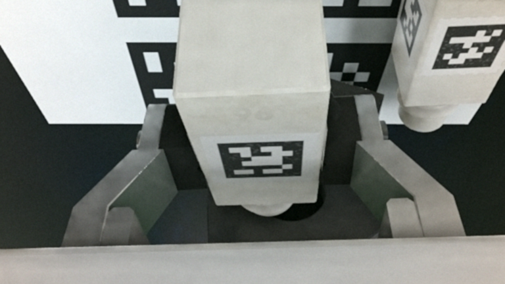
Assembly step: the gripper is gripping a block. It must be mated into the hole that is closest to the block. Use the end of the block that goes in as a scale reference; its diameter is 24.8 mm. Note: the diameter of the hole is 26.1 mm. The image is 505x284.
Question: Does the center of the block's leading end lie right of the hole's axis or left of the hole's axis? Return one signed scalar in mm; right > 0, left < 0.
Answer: -8.1
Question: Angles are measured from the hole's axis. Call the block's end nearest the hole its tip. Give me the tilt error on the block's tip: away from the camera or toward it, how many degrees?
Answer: Away from the camera, 4.8°
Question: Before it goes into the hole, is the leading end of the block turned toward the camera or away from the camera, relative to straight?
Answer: away
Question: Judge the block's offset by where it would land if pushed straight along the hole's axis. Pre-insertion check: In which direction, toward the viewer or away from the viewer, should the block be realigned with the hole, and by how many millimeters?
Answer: Away from the viewer, 1.9 mm
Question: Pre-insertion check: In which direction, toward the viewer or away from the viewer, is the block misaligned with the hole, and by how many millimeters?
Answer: Toward the viewer, 1.9 mm
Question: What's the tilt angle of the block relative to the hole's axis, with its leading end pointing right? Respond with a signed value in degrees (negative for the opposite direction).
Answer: -0.1
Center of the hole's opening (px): (291, 187)
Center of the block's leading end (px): (268, 190)
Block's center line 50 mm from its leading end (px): (260, 118)
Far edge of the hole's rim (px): (288, 157)
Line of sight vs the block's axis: 22.4°
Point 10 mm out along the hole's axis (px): (290, 174)
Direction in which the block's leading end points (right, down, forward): [0.07, 0.47, 0.88]
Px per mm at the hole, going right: 2.7
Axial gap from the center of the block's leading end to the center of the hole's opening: 3.0 mm
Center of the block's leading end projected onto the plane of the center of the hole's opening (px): (269, 193)
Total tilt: 4.8°
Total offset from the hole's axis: 8.4 mm
